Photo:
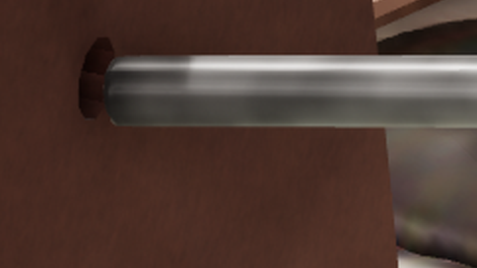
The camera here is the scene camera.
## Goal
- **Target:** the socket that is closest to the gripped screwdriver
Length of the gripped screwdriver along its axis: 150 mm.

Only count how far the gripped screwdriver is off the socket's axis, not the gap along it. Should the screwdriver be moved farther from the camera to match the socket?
No
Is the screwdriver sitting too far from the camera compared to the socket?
Yes
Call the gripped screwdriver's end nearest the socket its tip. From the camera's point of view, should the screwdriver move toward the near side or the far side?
Toward the near side.
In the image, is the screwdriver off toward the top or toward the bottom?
Bottom
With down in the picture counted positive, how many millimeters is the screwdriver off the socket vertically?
1 mm
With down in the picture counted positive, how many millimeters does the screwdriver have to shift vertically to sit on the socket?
-1 mm
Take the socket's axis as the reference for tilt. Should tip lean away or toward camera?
toward
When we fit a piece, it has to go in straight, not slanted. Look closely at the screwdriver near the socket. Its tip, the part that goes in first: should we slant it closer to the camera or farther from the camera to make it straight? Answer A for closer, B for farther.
A
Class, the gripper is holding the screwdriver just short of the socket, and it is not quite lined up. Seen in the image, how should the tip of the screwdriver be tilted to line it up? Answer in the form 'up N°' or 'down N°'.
up 11°
